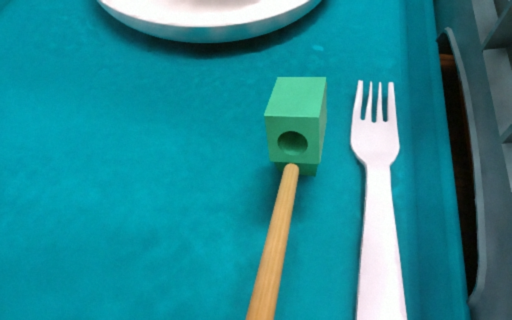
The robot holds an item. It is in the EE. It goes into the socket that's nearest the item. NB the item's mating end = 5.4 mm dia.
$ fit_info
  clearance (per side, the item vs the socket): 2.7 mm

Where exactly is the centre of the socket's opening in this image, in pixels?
(292, 143)
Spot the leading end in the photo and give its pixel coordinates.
(292, 167)
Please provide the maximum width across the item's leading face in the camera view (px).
15 px
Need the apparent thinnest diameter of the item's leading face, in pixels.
12 px
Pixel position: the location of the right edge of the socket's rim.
(307, 147)
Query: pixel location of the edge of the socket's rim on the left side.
(277, 139)
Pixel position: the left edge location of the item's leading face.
(284, 166)
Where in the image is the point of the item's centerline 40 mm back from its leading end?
(271, 266)
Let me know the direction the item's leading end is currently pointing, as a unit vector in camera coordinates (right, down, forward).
[0.20, -0.62, 0.76]
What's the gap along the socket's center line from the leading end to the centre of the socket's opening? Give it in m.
0.0119 m
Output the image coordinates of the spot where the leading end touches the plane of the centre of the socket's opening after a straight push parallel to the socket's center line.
(297, 145)
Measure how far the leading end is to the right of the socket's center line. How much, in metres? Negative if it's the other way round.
0.0018
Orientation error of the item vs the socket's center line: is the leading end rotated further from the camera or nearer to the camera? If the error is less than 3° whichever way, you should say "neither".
neither
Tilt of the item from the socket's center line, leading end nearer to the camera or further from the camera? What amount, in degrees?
further, 2°
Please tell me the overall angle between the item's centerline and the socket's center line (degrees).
2°
